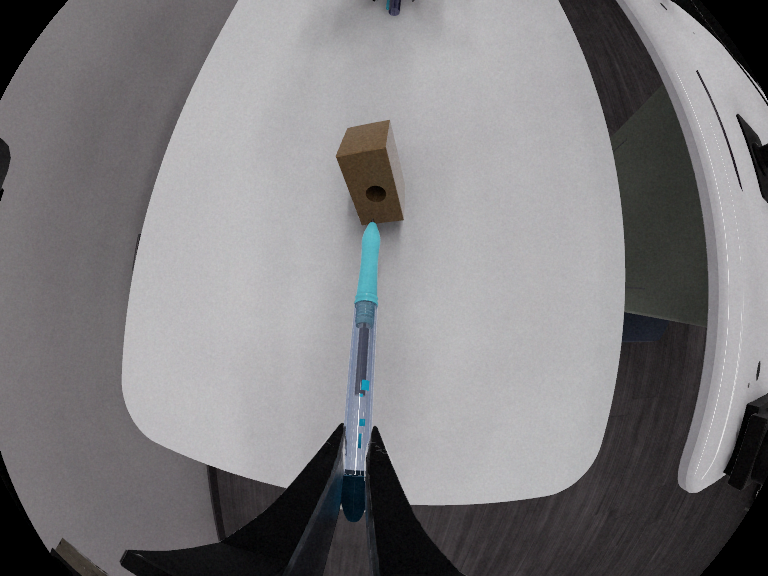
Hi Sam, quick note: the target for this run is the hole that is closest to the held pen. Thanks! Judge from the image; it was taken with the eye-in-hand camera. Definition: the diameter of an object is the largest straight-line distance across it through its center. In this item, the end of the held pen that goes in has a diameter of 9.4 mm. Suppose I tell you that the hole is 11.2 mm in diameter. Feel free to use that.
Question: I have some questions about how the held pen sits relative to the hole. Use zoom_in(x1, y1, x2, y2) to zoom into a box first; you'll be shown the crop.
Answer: zoom_in(320, 170, 430, 280)
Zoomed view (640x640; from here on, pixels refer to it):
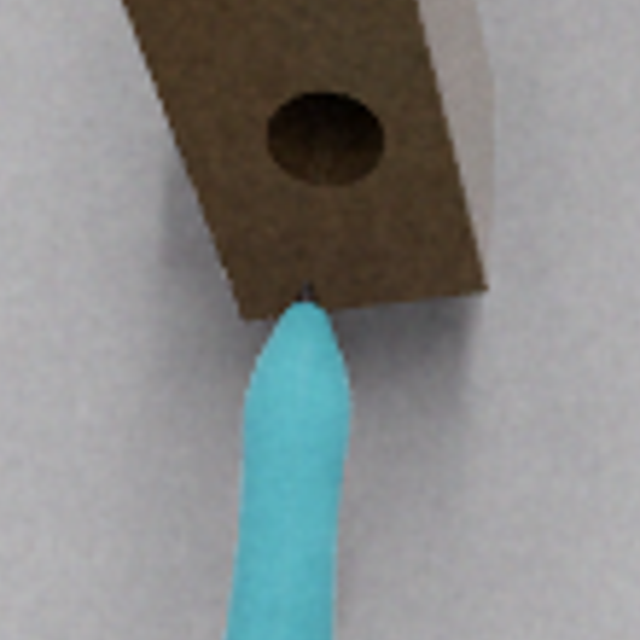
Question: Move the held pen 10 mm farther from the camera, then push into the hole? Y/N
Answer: No. That move goes the wrong way. Swing the held pen's tail end 2° left, pivoting on its leading end. Move the held pen 10 mm closer to the camera. Then guide it straight in.
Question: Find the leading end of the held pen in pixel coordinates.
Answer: [308, 282]
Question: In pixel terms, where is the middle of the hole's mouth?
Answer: [325, 140]
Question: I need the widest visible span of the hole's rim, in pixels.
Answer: 120 px
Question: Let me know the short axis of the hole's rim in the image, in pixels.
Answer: 94 px
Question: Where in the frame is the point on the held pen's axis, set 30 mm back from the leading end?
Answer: [287, 530]
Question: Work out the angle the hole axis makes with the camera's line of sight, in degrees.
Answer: 37°
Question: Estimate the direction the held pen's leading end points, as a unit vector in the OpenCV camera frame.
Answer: [0.03, -0.83, 0.55]
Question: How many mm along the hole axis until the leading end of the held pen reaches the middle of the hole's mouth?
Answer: 10 mm
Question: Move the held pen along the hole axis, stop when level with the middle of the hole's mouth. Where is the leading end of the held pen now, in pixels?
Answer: [317, 218]
